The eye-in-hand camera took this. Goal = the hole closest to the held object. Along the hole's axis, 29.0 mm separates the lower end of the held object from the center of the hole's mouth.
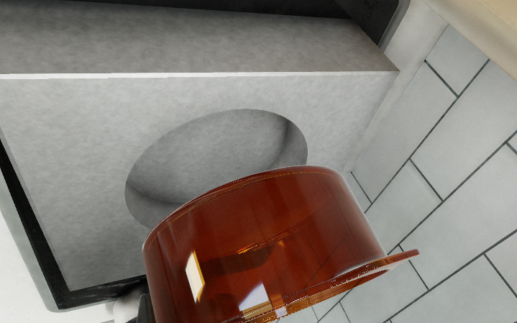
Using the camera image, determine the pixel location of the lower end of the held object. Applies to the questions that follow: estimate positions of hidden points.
(246, 217)

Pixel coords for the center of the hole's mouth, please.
(223, 183)

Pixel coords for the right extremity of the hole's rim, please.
(307, 150)

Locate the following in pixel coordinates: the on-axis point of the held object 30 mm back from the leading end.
(274, 291)

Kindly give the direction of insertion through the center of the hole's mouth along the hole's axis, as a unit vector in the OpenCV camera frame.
[-0.37, -0.79, 0.50]

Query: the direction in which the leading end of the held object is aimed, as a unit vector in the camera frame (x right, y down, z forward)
[-0.36, -0.88, 0.31]

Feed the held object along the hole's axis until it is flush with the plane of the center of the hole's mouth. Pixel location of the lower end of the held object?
(223, 163)

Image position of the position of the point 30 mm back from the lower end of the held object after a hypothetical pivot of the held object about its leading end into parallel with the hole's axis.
(275, 286)

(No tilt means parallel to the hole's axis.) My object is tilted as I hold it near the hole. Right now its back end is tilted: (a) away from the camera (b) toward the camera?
a

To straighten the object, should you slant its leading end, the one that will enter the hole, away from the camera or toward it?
away

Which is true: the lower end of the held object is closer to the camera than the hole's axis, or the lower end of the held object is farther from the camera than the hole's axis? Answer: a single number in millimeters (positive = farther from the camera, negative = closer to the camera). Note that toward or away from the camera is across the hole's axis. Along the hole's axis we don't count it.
-13

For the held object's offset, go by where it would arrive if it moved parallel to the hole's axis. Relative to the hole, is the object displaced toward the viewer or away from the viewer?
Toward the viewer
